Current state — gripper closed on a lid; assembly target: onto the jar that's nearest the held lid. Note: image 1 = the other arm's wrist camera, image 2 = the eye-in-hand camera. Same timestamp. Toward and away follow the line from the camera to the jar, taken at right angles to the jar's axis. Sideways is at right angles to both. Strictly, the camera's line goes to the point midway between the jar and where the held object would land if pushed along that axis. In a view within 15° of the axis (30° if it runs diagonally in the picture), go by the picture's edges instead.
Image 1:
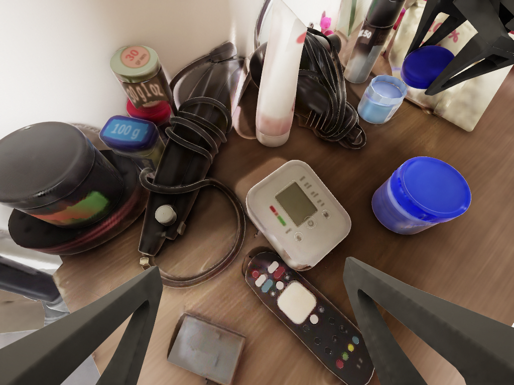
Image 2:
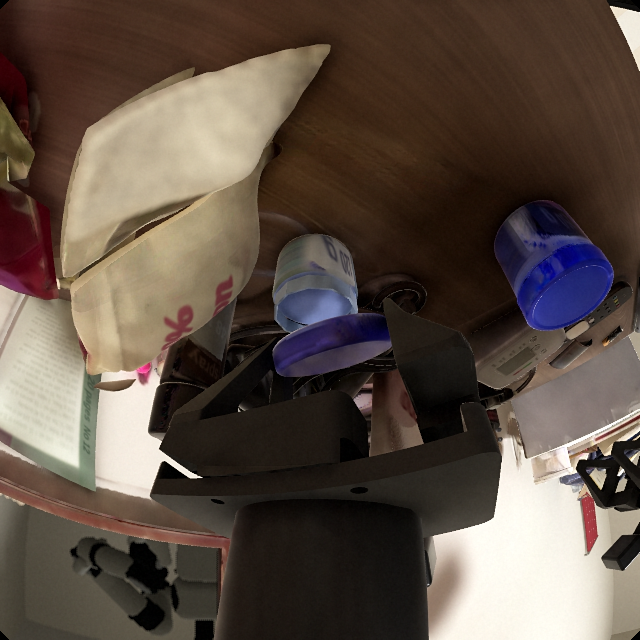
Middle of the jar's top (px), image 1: [389, 86]
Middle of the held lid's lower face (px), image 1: [425, 71]
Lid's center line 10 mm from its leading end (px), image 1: [428, 65]
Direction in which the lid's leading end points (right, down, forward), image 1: [0.33, 0.30, 0.90]
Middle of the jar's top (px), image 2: [315, 315]
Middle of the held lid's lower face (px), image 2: [331, 335]
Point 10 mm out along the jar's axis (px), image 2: [315, 328]
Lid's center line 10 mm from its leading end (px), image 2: [336, 354]
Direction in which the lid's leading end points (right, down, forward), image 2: [-0.23, -0.92, 0.32]
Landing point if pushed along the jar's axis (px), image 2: [329, 283]
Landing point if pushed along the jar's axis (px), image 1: [409, 93]
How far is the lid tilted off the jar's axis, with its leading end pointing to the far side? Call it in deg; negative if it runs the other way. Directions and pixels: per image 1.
19
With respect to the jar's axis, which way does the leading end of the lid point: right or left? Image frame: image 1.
Right
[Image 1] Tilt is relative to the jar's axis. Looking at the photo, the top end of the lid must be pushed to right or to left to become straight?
right
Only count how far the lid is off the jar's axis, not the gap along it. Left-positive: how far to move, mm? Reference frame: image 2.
8.8 mm
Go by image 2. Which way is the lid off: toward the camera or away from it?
Toward the camera, 29.0 mm.
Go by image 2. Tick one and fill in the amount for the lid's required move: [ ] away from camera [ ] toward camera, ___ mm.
Away from camera, 29.0 mm
